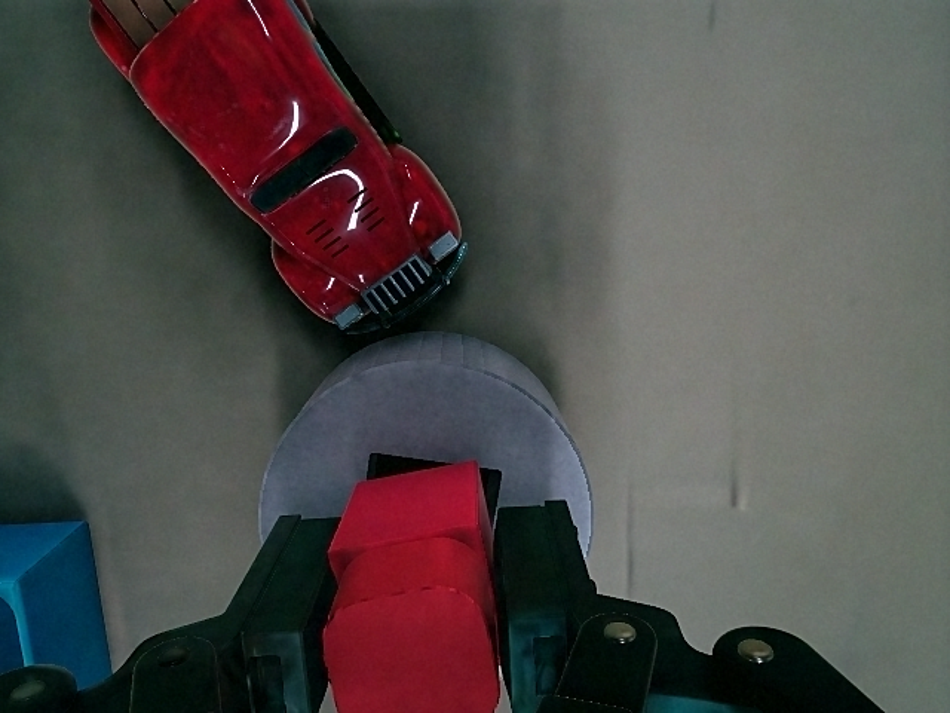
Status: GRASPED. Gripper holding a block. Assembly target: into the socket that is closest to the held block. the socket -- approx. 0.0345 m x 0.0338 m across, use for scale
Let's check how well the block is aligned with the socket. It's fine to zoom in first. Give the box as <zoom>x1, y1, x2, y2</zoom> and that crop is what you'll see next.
<zoom>230, 373, 570, 713</zoom>
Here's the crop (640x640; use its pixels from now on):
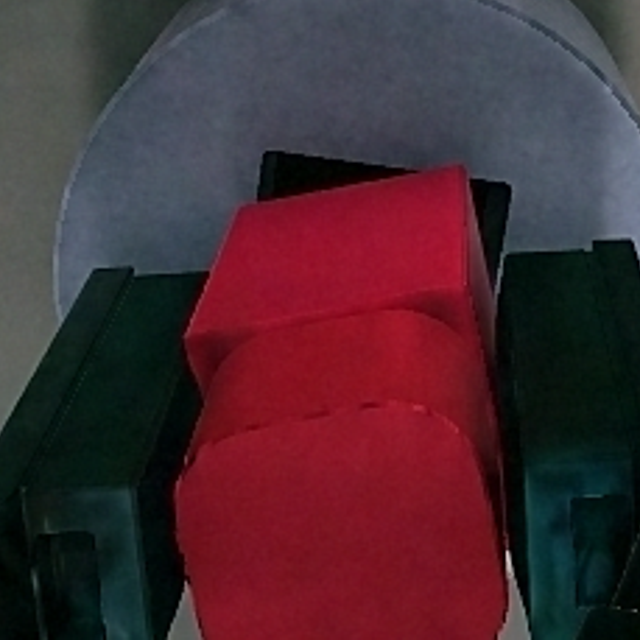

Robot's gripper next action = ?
Turn the block 19.8 degrees clockwise, as seen from its tail end. Then guide it straight in.

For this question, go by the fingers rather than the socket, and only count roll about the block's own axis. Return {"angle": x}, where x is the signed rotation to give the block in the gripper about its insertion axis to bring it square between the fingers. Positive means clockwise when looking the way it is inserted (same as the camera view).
{"angle": 7.9}

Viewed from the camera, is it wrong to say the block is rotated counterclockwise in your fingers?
No

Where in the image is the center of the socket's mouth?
(370, 285)

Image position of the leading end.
(374, 295)

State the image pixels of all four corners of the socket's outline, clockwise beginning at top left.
(263, 149), (513, 184), (473, 415), (232, 384)

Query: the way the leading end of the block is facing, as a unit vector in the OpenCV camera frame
[-0.01, -0.18, 0.98]

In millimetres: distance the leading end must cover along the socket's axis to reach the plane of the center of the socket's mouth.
2.4 mm

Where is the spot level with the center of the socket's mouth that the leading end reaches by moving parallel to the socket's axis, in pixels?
(375, 287)

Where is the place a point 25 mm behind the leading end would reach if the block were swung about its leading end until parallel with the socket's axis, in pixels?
(366, 388)
